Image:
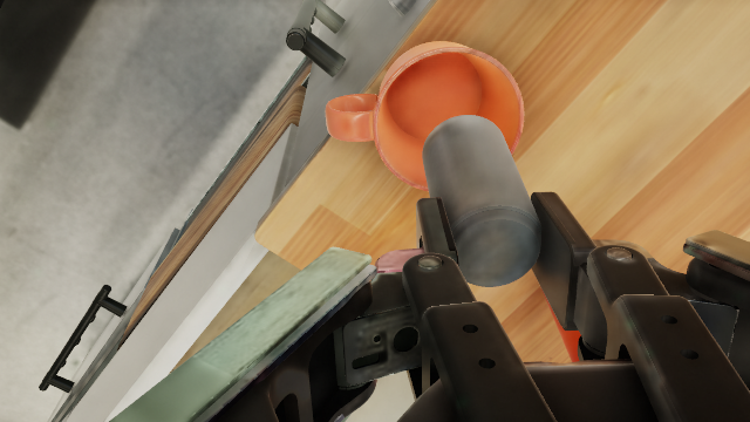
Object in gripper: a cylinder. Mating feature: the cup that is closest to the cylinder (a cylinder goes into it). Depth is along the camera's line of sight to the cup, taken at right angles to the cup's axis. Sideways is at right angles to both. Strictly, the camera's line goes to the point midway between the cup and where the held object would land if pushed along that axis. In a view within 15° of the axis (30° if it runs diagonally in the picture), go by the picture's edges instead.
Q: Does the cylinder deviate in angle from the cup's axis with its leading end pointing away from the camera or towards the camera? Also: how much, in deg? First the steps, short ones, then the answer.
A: If it were straight, the cylinder would be seen about 24° from end-on
It's seen about 31° from end-on
Its rear end leans 31 - 24 = 7° away from the camera, so its leading end points towards the camera
Answer: 7° towards
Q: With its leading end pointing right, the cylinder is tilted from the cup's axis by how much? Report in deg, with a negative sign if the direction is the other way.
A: 5
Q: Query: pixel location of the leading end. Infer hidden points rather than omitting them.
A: (463, 151)
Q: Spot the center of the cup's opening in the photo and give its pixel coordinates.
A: (448, 124)
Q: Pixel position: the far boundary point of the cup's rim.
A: (477, 181)
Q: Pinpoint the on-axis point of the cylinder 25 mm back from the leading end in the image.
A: (475, 192)
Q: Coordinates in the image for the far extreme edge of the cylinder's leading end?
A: (479, 182)
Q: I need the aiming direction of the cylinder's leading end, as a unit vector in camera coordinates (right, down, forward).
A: [-0.03, -0.57, 0.82]
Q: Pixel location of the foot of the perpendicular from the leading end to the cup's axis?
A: (462, 152)
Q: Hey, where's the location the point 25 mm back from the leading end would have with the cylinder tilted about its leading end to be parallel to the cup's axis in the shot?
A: (478, 182)
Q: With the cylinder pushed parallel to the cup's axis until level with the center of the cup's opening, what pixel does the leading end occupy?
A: (449, 123)
